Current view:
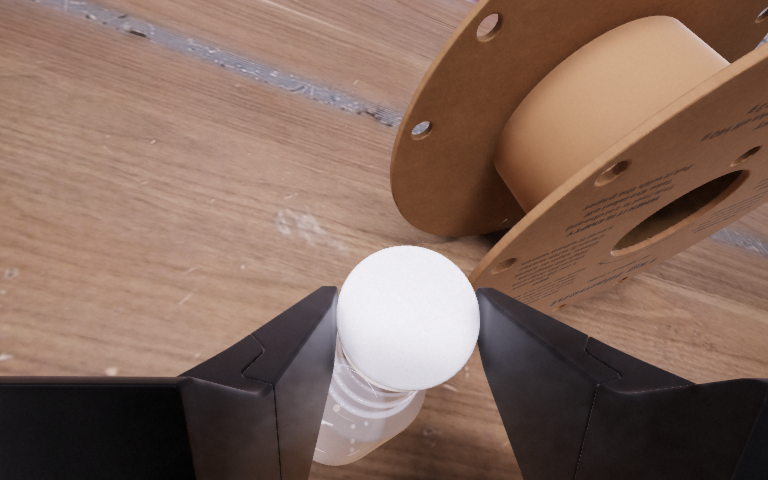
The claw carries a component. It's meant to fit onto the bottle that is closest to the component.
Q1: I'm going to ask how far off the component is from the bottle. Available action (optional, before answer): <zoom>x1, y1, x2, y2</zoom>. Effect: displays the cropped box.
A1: <zoom>310, 240, 540, 470</zoom>
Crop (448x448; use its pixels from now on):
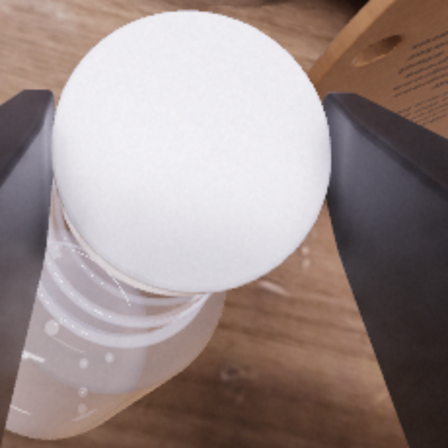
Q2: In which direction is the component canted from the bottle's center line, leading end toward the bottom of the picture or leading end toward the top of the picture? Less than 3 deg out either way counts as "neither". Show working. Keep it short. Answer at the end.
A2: Leading end at (178, 164)
10 mm back along its center line: (186, 153)
If it were straight, that would be at (202, 135)
The difference has a component of 18.3 px toward the bottom of the picture
At about 6.62 px/mm, that's 18.3 / 6.62 = 2.8 mm
Its back end leans asin(2.8 / 10) = 16° that way, so its leading end points toward the top of the picture
=> up
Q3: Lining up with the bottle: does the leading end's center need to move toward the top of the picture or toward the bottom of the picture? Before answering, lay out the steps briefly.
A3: Leading end at (178, 164), bottle at (152, 203)
Gap along the axis ≈ 8.5 mm
Pushed straight on, it lands at (161, 186)
Its miss has a component of 17.2 px toward the top of the picture
Scale that way ≈ 6.11 px/mm
Offset = 17.2 / 6.11 = 2.8 mm
=> down
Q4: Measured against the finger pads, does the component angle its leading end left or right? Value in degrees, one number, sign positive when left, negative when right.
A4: +1
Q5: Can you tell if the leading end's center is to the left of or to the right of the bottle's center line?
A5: right
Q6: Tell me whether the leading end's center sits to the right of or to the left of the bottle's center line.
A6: right
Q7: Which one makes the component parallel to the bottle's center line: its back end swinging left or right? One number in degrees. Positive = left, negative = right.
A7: -13
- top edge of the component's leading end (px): (179, 46)
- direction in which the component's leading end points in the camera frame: [-0.06, 0.34, 0.94]
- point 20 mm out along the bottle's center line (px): (196, 147)
